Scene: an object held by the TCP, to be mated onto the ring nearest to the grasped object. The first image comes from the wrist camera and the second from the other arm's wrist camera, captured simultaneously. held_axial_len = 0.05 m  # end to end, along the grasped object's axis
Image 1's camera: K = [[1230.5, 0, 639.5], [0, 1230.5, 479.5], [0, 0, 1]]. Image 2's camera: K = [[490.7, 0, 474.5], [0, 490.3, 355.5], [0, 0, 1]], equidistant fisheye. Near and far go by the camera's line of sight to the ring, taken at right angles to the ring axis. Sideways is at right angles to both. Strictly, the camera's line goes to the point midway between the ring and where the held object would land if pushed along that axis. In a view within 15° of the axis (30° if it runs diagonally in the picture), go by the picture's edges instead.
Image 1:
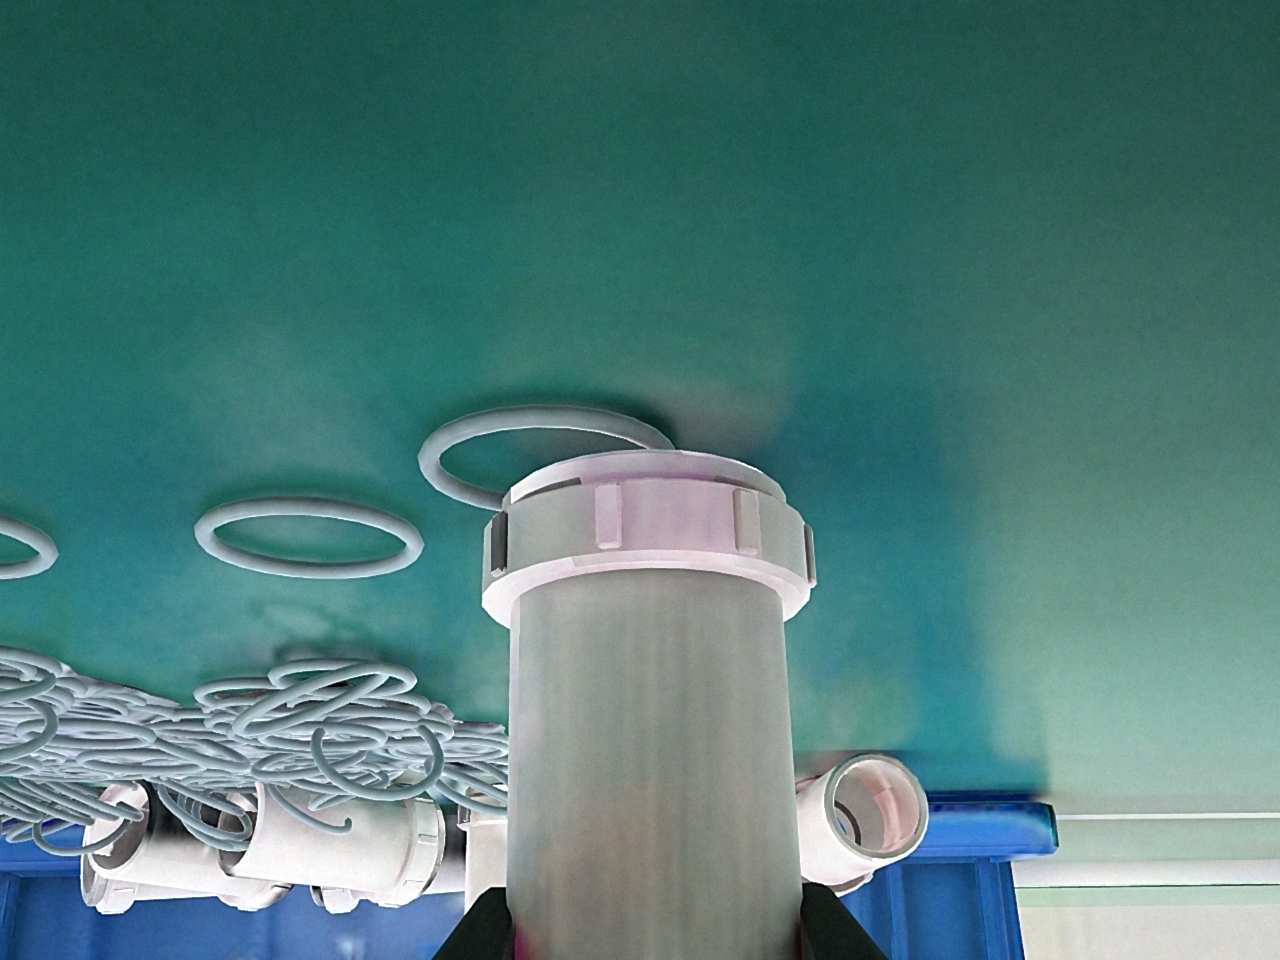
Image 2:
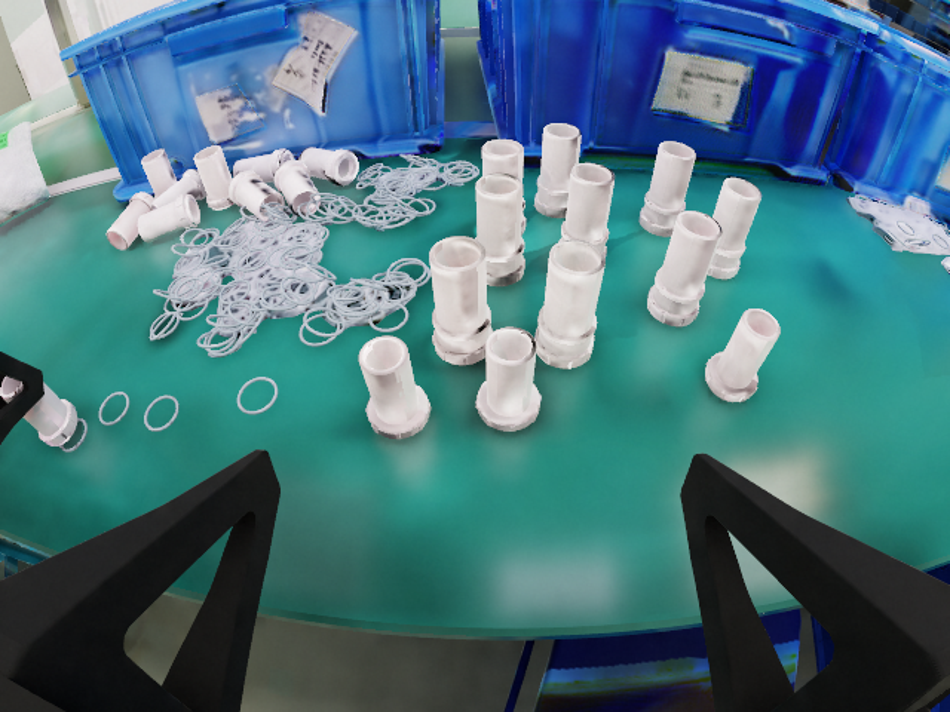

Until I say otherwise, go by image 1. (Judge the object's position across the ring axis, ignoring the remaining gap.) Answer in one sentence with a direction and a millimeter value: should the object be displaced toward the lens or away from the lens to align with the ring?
It should be displaced 2.0 mm toward the lens.
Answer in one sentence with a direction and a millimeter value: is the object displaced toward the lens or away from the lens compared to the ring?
It is displaced 2.0 mm away from the lens.
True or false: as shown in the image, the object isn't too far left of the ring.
True
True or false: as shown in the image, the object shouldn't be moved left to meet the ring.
False
